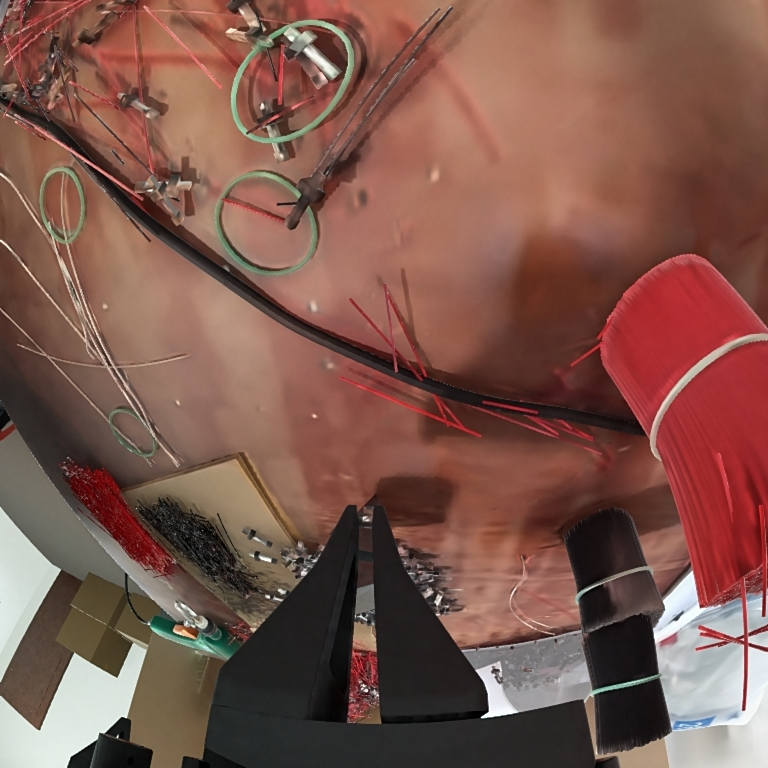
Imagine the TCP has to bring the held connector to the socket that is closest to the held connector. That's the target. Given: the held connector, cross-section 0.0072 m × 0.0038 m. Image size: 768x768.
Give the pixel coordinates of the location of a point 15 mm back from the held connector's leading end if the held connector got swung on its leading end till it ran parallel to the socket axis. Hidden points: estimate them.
(368, 502)
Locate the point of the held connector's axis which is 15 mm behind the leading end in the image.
(368, 514)
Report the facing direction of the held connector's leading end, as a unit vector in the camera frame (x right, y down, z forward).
[-0.09, 0.60, 0.80]
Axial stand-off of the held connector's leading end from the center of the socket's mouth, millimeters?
23.0 mm
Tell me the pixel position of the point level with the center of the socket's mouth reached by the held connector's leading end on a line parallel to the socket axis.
(362, 555)
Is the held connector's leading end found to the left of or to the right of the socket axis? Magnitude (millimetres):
0.2 mm left
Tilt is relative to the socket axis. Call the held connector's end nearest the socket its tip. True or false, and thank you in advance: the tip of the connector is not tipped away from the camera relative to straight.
False
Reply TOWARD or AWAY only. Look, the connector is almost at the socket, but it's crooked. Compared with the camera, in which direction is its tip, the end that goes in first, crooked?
AWAY
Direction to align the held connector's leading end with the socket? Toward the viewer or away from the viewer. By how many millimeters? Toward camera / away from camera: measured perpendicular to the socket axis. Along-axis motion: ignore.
0.2 mm away
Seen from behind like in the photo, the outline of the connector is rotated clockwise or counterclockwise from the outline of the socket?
counterclockwise
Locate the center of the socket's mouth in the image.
(362, 555)
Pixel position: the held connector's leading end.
(365, 526)
